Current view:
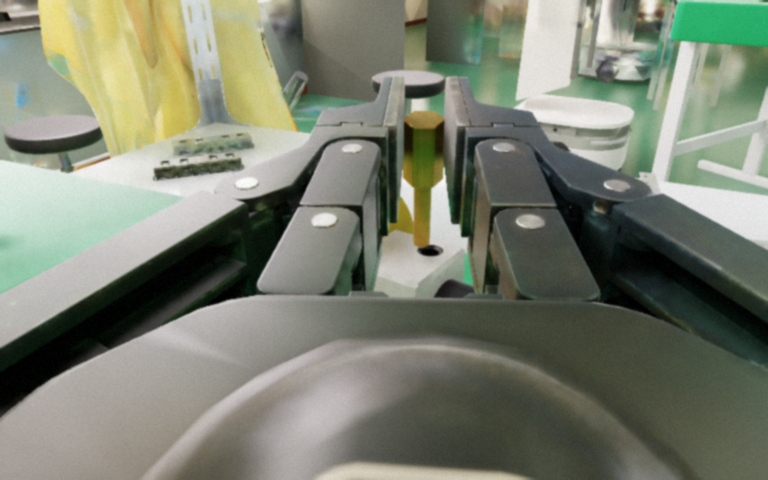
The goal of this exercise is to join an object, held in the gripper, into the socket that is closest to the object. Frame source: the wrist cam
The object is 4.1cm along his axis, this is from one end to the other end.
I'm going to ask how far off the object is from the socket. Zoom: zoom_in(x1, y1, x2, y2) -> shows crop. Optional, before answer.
zoom_in(350, 150, 510, 310)
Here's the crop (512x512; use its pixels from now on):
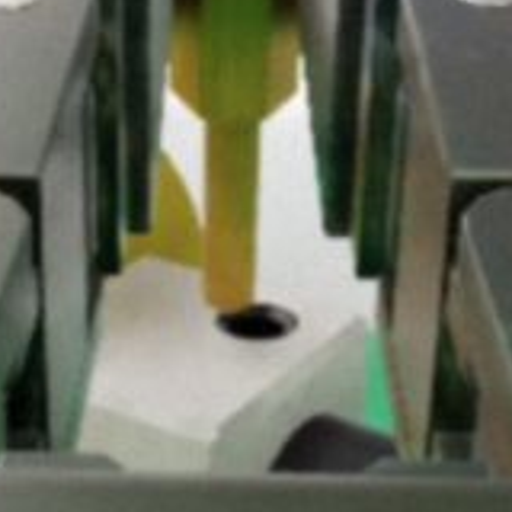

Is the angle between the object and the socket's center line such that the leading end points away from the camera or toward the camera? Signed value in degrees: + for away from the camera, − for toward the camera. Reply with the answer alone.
11

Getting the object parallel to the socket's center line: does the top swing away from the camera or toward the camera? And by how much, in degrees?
away, 11 deg

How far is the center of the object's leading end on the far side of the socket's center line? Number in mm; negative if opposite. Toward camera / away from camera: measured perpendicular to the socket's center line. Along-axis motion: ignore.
-2.7

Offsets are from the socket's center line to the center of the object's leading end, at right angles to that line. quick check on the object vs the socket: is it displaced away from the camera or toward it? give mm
toward the camera, 2.7 mm
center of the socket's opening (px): [256, 321]
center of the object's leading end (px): [228, 301]
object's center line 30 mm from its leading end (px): [235, 20]
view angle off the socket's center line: 63 deg
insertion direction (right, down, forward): [0.01, 0.90, 0.44]
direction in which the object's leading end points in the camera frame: [0.02, 0.80, 0.60]
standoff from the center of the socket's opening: 3.4 mm
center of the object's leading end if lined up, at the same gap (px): [257, 289]
